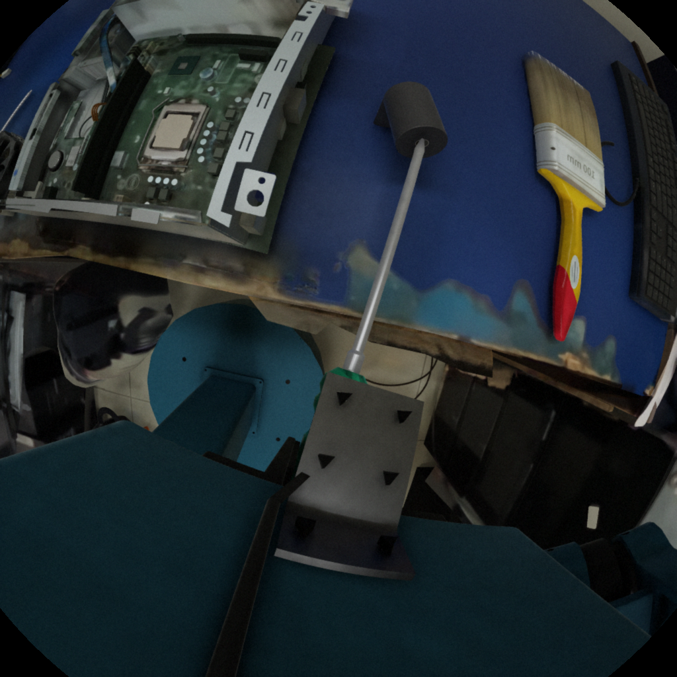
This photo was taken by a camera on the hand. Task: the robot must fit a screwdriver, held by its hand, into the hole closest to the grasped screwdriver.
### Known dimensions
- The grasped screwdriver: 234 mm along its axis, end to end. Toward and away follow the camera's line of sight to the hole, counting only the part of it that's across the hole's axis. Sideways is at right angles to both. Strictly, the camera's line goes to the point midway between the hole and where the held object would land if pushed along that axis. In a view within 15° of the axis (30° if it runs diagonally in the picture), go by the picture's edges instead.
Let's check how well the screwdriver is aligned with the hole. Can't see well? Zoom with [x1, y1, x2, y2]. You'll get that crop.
[380, 100, 480, 200]
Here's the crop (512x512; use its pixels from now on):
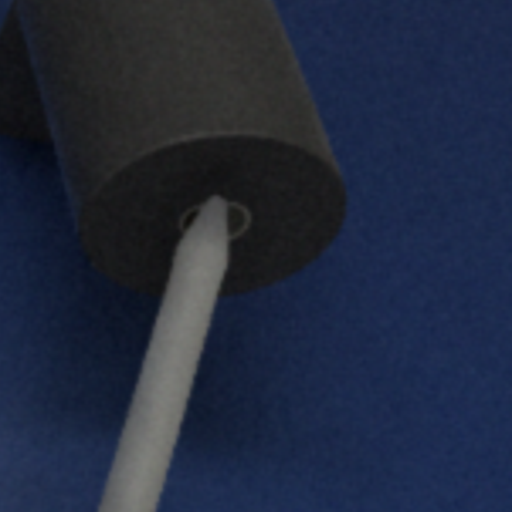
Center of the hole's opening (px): [214, 222]
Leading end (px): [218, 199]
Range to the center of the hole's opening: 21.5 cm
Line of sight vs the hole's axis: 52°
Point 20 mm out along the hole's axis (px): [248, 338]
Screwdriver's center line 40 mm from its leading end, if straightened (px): [290, 454]
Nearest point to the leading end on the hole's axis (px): [218, 236]
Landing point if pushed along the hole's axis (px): [213, 185]

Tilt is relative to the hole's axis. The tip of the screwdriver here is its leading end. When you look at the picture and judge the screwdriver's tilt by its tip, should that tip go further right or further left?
The tip should go further left.

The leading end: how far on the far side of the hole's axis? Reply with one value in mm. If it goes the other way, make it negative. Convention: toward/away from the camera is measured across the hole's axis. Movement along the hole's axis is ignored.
-8

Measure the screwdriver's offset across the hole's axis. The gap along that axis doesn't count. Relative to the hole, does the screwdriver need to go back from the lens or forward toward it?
Back from the lens, 8 mm.
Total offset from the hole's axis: 8 mm
